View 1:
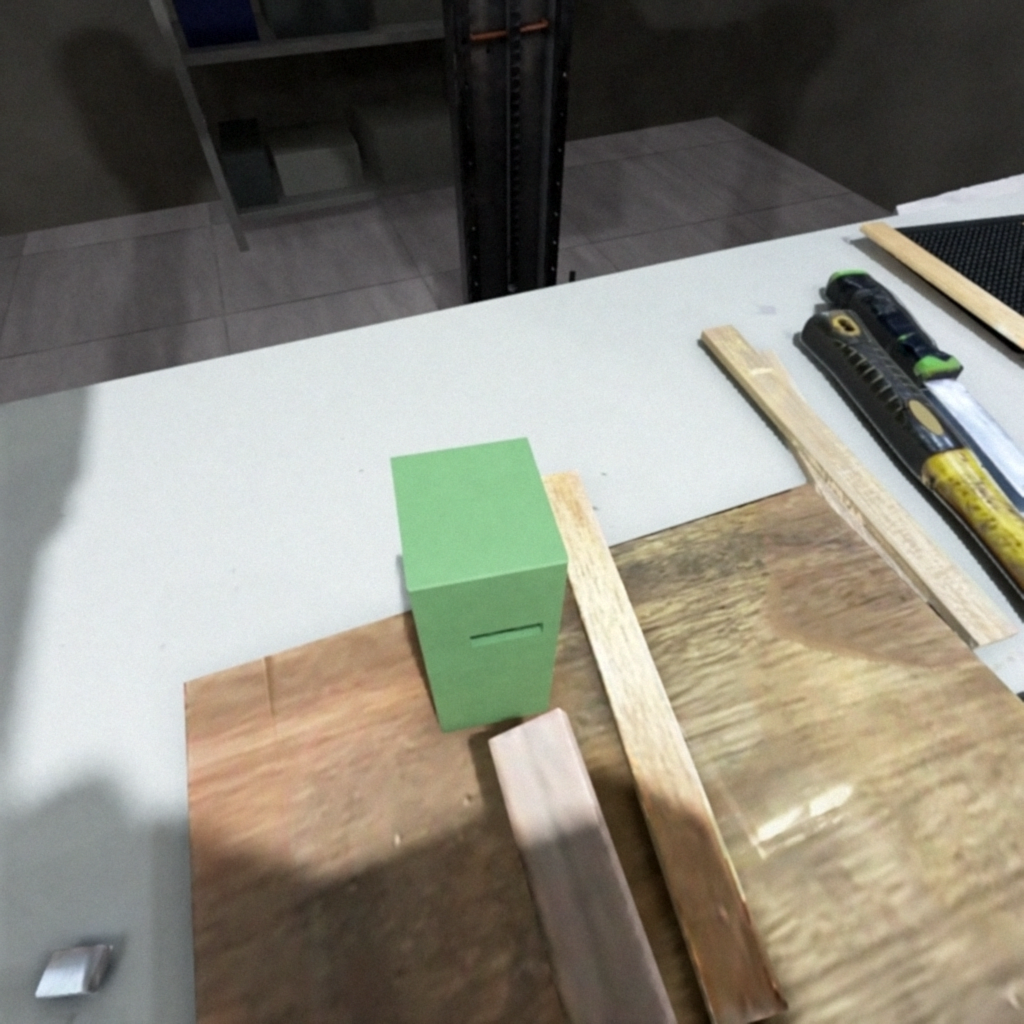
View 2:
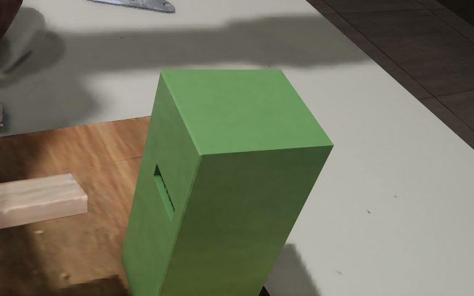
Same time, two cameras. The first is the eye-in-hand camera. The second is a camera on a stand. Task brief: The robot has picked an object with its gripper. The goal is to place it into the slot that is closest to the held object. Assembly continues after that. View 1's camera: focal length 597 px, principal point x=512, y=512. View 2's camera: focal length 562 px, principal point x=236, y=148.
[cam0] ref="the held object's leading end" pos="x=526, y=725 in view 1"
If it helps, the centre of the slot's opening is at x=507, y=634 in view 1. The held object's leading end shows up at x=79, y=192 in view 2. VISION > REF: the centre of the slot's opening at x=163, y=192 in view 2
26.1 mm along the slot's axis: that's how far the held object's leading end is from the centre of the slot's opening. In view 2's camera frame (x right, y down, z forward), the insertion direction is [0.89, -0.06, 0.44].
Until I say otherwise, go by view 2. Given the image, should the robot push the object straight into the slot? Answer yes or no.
No. Swing the object's back end 4° toward the top of the picture, pivoting on its leading end. Twist it 25° clockwise, as seen from its back end. Shift the object 3 mm toward the bottom of the picture and 2 mm further from the camera. Then push it straight in.
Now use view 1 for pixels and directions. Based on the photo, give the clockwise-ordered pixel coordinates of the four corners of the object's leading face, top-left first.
x=486, y=739, x=558, y=706, x=566, y=711, x=496, y=743
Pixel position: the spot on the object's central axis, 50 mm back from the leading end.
x=605, y=977
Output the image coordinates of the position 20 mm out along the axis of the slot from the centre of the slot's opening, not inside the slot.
x=523, y=705
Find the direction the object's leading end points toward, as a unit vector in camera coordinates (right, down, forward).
[-0.29, -0.76, 0.59]
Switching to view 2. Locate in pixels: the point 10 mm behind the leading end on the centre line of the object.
x=44, y=197
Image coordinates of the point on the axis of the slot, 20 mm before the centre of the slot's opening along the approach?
x=100, y=198
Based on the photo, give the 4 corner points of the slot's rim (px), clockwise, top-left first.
x=156, y=162, x=174, y=209, x=171, y=223, x=153, y=176
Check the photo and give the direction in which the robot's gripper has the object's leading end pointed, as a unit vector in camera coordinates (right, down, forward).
[0.87, -0.13, 0.48]
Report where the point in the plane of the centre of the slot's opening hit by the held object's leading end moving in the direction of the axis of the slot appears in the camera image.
x=164, y=184
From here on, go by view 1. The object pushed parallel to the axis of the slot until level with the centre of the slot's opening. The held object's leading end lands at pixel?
x=504, y=630
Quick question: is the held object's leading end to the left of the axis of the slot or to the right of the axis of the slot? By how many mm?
0 mm
